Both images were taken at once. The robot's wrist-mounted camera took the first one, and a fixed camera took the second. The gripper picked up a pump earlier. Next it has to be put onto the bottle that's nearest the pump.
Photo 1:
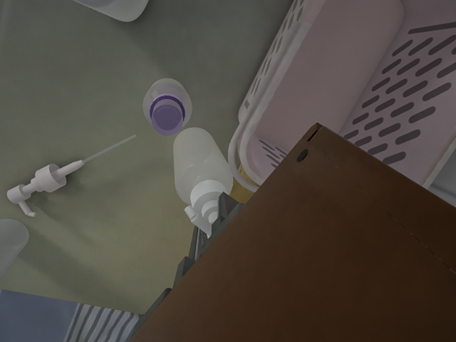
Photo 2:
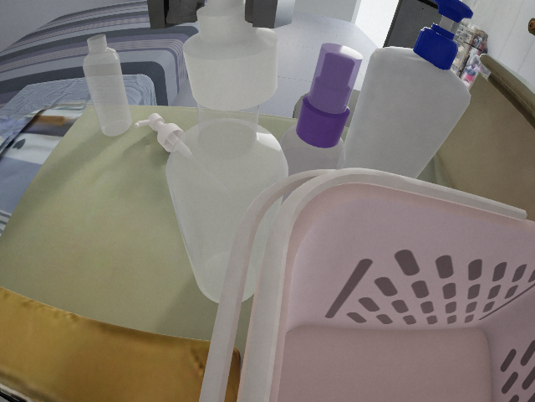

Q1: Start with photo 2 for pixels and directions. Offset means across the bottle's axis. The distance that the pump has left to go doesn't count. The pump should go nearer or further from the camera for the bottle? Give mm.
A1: Nearer, 1.0 mm.
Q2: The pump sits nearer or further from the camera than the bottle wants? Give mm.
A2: Further, 1.0 mm.
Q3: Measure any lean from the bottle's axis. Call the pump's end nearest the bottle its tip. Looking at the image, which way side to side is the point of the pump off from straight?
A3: Right
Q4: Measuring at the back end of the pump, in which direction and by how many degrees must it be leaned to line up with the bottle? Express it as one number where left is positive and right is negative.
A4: -6°
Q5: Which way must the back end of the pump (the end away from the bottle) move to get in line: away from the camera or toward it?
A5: Away from the camera
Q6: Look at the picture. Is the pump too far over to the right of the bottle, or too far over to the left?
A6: right
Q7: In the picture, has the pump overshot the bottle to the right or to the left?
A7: It has overshot to the right.
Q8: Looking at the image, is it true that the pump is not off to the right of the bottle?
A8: No
